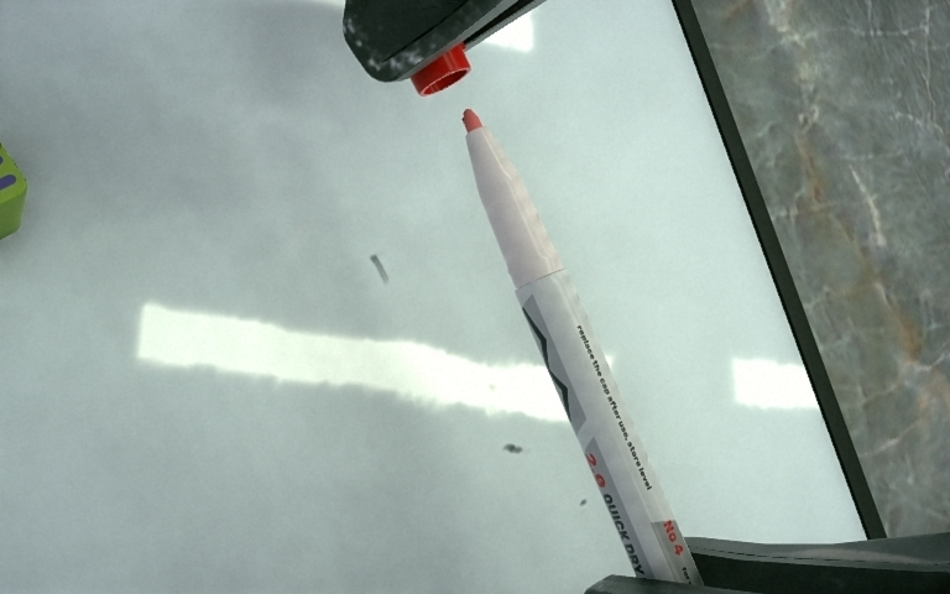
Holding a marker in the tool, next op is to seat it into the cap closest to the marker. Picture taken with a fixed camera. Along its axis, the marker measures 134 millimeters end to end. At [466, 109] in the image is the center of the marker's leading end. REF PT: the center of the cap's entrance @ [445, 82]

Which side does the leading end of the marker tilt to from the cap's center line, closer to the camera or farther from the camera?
Farther
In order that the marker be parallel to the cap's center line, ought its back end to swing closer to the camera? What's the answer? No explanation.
No
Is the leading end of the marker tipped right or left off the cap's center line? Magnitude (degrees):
Right, 4°
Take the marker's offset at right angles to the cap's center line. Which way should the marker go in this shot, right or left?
It should go left.
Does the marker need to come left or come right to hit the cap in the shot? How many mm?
Left, 1.1 mm
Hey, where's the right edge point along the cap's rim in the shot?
[467, 70]
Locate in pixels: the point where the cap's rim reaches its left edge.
[423, 93]
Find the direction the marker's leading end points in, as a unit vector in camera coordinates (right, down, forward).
[-0.39, -0.92, 0.06]
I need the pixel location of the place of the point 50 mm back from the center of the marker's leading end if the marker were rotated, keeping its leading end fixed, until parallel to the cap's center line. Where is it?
[595, 362]
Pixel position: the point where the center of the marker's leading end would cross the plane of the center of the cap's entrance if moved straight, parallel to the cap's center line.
[449, 77]
